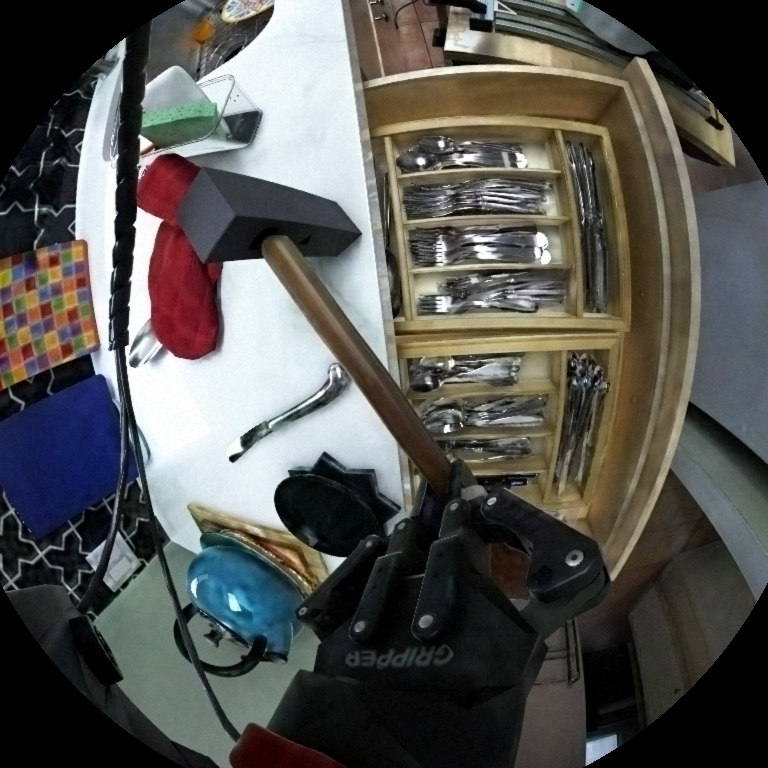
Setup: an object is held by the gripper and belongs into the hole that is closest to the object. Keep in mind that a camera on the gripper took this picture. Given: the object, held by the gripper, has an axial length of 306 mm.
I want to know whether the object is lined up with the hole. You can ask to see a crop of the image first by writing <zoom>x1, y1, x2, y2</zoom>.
<zoom>230, 220, 340, 330</zoom>
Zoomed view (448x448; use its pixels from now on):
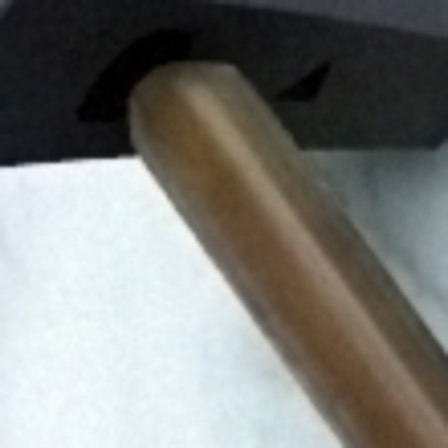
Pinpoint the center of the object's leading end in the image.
(168, 85)
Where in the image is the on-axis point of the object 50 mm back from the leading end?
(384, 385)
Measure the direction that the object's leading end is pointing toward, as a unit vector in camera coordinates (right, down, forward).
[-0.58, -0.80, -0.16]
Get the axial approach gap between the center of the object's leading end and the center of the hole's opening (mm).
2.6 mm
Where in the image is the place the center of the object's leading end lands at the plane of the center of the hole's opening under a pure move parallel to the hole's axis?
(158, 71)
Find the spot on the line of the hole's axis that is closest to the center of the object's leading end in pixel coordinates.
(144, 91)
